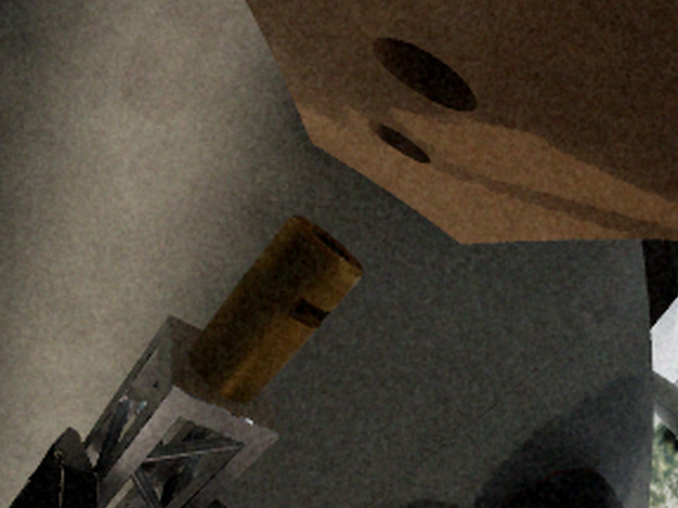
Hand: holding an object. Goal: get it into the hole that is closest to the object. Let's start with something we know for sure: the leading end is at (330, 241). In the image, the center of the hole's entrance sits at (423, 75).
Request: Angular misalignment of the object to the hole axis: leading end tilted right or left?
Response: right

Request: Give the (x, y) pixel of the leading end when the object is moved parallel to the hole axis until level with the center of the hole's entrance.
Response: (430, 84)

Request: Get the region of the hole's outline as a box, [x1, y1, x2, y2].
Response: [371, 37, 476, 112]

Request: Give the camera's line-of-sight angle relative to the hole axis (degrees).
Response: 69 degrees

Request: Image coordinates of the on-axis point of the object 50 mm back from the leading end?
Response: (167, 439)

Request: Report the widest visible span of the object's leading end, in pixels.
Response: 94 px

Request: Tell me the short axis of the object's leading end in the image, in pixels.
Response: 14 px

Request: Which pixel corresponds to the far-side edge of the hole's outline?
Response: (414, 90)

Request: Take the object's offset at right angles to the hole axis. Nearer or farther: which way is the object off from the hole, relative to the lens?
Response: Farther

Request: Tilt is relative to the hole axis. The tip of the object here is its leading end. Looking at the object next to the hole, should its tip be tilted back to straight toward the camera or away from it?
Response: Its tip should be tilted back away from the camera.

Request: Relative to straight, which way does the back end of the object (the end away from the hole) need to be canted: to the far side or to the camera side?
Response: Camera side
